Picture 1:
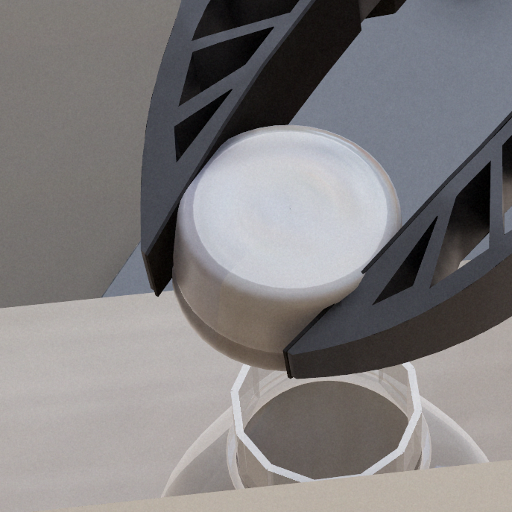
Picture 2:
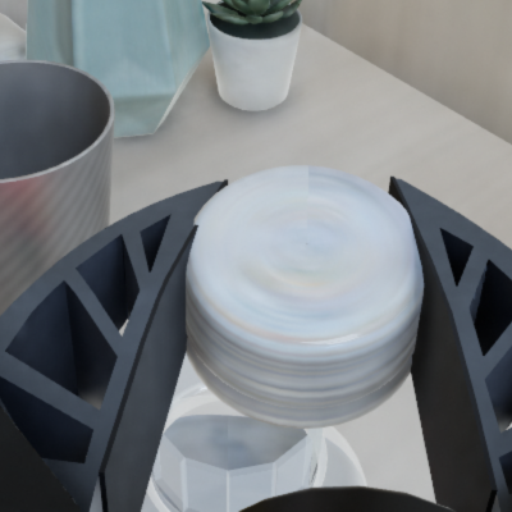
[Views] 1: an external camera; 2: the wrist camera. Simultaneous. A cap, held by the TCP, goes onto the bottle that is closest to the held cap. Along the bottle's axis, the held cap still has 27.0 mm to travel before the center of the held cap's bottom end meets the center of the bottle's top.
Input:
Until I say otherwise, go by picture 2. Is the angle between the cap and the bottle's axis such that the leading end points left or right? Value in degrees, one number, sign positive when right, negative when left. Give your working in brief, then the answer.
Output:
Leading end at (300, 323)
20 mm back along its center line: (306, 246)
If it were straight, that would be at (307, 239)
The difference has a component of 0.4 px left
At about 6.28 px/mm, that's 0.4 / 6.28 = 0.1 mm
Its top leans asin(0.1 / 20) = 0° that way
Final answer: 0
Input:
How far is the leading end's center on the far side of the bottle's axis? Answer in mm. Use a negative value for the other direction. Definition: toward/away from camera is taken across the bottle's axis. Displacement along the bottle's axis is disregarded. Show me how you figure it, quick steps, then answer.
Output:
Picture 2: leading end at (300, 323), bottle at (235, 395)
Picture 1: leading end at (287, 276), bottle at (326, 400)
Let g be the gap along the axis, d the offset away from picture 2's camera, and s the offset to the right in picture 2
s ≈ 11.5 mm
In picture 2 it looks 12.0 mm out along the axis: 0.6 g + 0.8 d - 0.04 s = 12.0
In picture 1 it looks 22.3 mm out along the axis: 0.48 g - 0.7 d + 0.54 s = 22.3
Solving: g = 26.9 mm, d = -4.6 mm
Final answer: -4.6
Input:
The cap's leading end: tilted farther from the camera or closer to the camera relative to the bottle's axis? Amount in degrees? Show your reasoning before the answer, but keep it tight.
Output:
Leading end at (300, 323)
20 mm back along its center line: (306, 246)
If it were straight, that would be at (307, 239)
The difference has a component of 7.1 px closer to the camera
At about 4.37 px/mm, that's 7.1 / 4.37 = 1.6 mm
Its top leans asin(1.6 / 20) = 5° that way, so its leading end points farther from the camera
Final answer: Farther, 5°
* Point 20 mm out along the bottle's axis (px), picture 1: (324, 347)
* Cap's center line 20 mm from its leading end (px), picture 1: (290, 211)
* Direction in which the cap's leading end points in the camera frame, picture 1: [-0.03, 0.59, 0.81]
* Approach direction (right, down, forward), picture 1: [0.02, 0.53, 0.85]
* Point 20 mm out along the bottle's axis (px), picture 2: (235, 327)
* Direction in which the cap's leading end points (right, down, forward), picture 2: [-0.04, 0.74, 0.67]
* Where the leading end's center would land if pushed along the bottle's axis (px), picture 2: (293, 417)
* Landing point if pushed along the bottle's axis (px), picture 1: (291, 351)
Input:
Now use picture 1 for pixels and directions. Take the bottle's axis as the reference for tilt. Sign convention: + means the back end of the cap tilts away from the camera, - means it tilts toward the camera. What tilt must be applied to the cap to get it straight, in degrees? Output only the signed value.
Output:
-4
